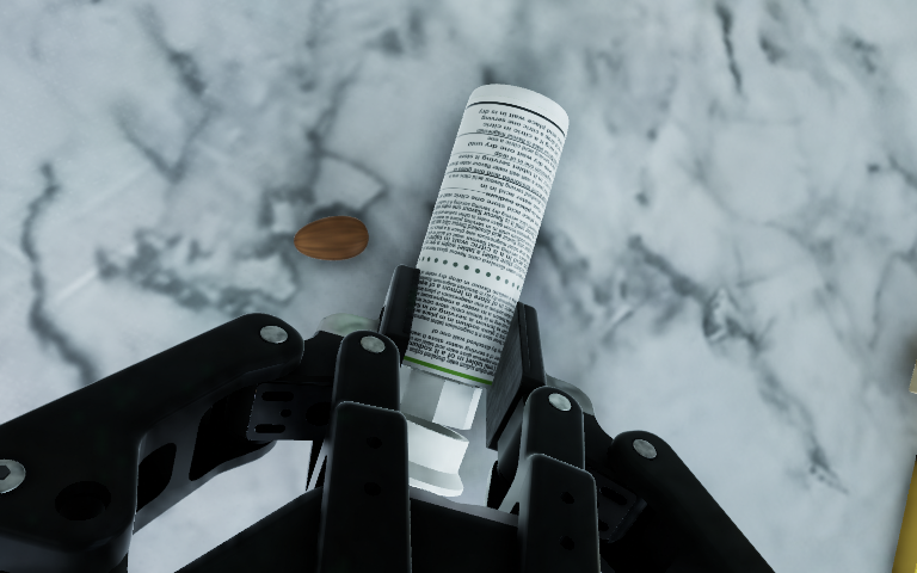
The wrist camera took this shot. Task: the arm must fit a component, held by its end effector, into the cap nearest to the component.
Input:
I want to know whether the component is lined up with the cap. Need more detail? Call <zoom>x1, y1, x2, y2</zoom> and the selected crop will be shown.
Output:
<zoom>300, 170, 660, 530</zoom>
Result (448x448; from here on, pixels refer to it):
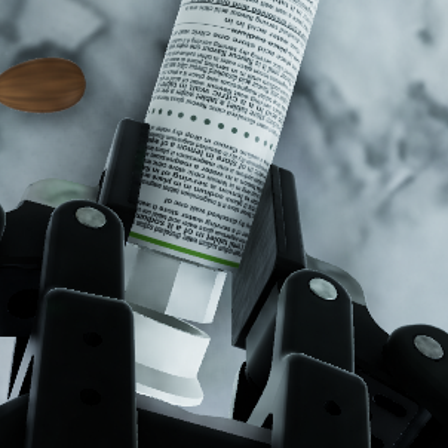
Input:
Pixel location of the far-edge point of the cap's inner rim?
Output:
(150, 306)
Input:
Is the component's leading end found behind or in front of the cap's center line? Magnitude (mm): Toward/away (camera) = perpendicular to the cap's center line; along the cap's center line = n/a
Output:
Hard to tell from this view: somewhere between 8.0 mm in front and 6.0 mm behind. A closer look or another angle would help.
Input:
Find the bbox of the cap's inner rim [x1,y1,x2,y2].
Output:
[93, 287, 202, 335]
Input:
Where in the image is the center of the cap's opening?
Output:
(147, 310)
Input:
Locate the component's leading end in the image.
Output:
(158, 306)
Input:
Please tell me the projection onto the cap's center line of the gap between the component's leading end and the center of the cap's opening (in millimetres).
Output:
1.6 mm
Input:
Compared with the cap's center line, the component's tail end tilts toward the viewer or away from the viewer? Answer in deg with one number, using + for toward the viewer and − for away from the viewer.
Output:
1
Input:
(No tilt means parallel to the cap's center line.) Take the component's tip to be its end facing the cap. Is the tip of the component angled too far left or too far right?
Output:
Too far right
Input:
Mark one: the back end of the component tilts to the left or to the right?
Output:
left
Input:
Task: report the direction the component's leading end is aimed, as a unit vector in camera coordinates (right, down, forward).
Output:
[-0.29, 0.95, -0.11]
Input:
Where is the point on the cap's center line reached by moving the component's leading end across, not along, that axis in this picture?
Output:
(150, 303)
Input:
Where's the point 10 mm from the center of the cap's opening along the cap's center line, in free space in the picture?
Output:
(166, 266)
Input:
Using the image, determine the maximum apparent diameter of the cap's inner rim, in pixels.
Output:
118 px
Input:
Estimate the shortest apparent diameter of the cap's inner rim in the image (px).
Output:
12 px
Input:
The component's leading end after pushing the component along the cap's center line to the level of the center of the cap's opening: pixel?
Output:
(155, 313)
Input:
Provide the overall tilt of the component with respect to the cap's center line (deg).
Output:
6°
